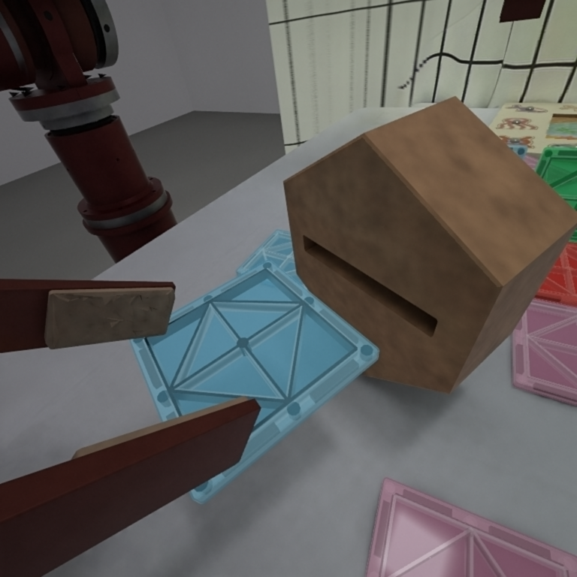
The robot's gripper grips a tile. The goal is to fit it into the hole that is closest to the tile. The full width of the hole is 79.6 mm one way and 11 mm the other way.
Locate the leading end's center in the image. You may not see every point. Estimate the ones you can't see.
x=315, y=299
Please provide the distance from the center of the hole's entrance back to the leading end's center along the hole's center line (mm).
21.1 mm
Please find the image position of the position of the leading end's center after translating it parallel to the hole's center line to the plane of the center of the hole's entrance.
x=350, y=278
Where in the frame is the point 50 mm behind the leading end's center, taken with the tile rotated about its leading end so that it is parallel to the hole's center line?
x=215, y=362
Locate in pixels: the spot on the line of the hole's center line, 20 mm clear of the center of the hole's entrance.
x=323, y=299
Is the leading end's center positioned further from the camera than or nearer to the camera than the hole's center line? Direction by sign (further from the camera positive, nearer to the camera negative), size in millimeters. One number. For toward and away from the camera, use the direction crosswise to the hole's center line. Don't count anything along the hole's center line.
4.9
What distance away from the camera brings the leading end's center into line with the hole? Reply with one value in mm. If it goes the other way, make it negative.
-4.9
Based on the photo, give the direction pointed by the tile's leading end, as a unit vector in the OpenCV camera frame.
[0.80, -0.50, 0.34]
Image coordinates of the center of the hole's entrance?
x=357, y=277
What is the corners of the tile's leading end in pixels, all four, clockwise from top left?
x=269, y=258, x=380, y=348, x=378, y=357, x=271, y=266
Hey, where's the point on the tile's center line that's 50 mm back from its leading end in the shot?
x=216, y=365
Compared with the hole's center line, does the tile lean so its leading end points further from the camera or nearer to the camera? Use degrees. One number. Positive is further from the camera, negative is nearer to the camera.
-1
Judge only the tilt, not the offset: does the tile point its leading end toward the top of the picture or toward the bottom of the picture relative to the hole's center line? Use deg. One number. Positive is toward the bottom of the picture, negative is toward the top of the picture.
-1
